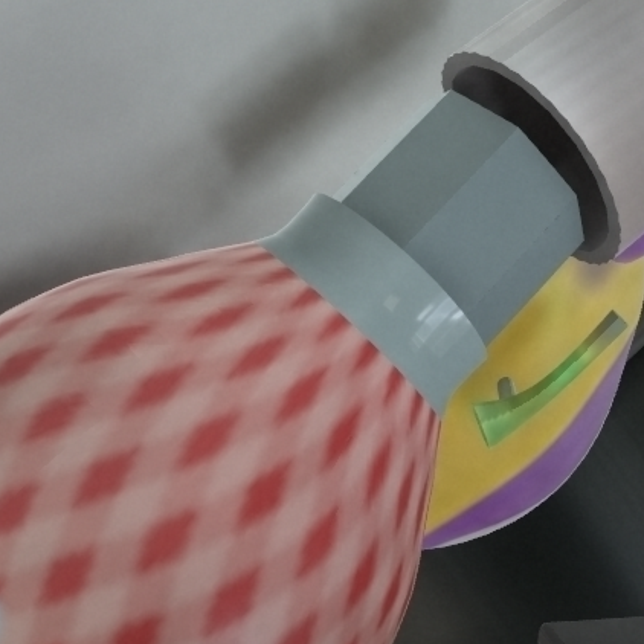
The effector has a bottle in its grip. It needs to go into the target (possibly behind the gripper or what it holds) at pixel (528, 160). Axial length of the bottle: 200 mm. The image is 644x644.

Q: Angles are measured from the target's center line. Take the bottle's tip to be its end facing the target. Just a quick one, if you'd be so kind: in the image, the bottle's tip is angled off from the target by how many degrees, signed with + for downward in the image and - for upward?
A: -8°

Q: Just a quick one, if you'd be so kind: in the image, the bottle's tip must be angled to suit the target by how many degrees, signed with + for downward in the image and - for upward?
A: +8°

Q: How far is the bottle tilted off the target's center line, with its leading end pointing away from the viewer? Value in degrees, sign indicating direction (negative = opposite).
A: -1

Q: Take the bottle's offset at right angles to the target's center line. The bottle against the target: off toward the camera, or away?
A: away

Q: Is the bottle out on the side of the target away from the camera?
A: Yes

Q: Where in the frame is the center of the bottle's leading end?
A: (504, 168)

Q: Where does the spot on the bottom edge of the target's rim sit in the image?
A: (595, 251)

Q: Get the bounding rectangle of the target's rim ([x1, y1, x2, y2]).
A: [452, 64, 609, 251]

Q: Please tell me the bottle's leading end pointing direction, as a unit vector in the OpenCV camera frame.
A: [0.69, -0.71, -0.14]

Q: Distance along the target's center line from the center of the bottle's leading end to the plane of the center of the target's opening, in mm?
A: 2.5 mm

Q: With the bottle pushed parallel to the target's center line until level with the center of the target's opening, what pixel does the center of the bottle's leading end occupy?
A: (519, 156)
